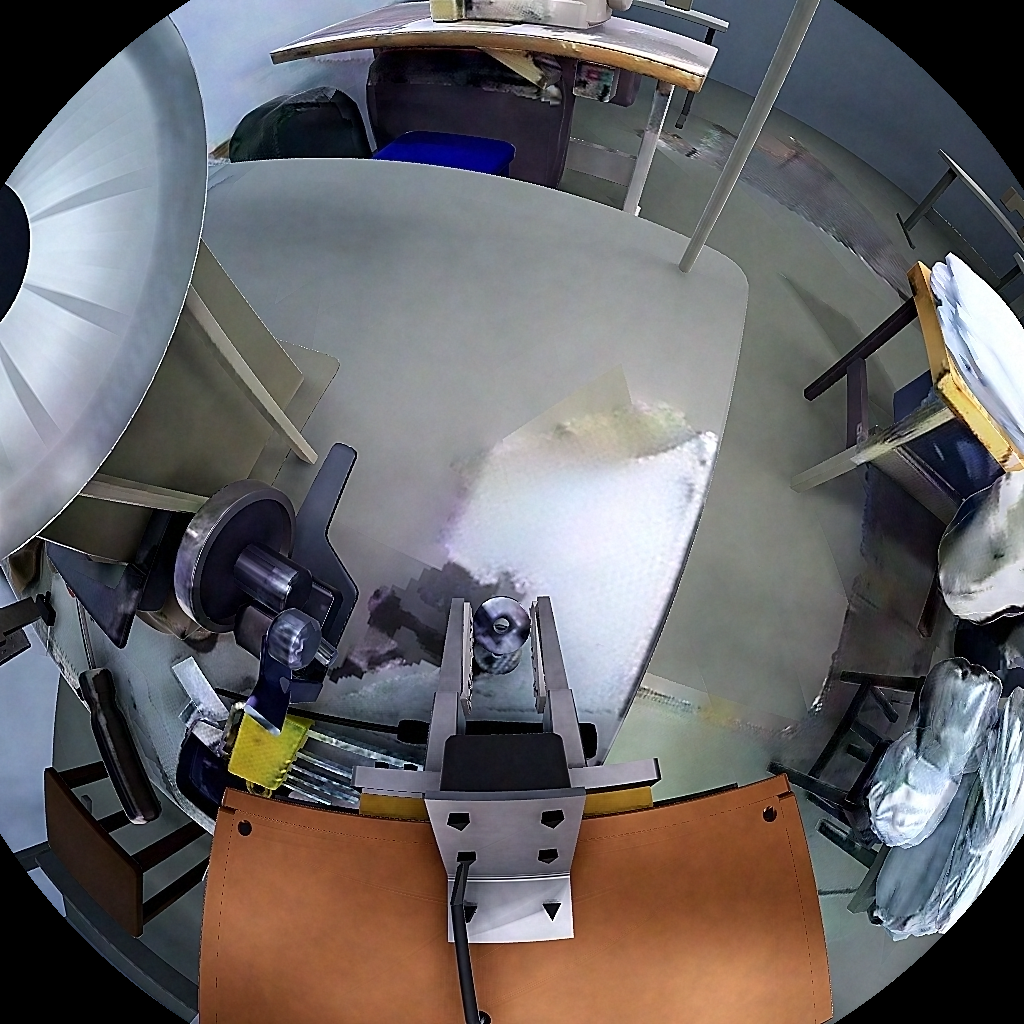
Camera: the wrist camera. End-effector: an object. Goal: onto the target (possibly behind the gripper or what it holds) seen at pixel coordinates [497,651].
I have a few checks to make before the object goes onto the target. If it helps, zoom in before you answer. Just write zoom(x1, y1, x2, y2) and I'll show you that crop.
zoom(430, 520, 590, 680)
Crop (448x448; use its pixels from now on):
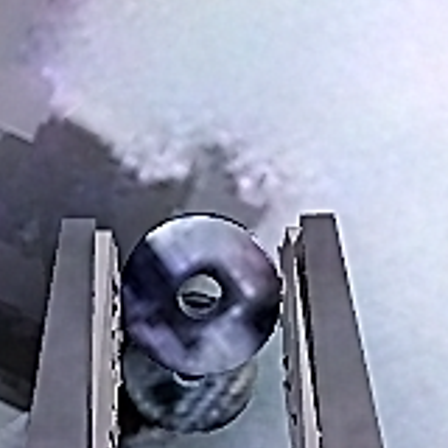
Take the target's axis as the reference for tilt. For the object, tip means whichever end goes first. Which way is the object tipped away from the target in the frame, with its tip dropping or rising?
rising
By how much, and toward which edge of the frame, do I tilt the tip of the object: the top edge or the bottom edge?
5° toward the bottom edge
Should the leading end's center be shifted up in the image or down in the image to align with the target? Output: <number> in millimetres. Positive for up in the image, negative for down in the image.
-14
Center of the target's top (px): (190, 369)
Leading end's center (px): (200, 288)
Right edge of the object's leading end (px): (277, 288)
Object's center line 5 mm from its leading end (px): (200, 293)
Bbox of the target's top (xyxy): [122, 302, 257, 435]
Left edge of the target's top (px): (121, 368)
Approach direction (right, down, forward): [-0.03, 0.23, 0.97]
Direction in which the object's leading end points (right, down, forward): [-0.03, 0.14, 0.99]
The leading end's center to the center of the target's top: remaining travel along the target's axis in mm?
Unclear when looking along the axis: probably 12 to 32 mm. A look from the side would help.
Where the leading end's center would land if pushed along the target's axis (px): (199, 284)
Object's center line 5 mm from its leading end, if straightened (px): (200, 289)
